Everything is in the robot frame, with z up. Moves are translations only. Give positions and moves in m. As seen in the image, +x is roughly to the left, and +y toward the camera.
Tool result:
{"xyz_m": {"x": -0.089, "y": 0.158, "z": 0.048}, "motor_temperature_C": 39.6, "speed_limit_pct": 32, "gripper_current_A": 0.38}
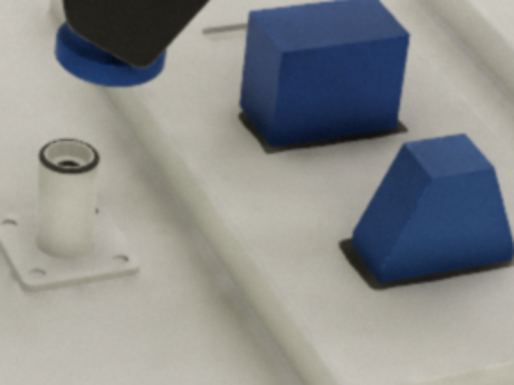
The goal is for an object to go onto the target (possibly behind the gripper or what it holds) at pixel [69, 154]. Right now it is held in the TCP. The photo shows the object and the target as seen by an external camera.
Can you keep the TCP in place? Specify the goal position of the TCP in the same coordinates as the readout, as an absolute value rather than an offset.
{"x": -0.089, "y": 0.158, "z": 0.048}
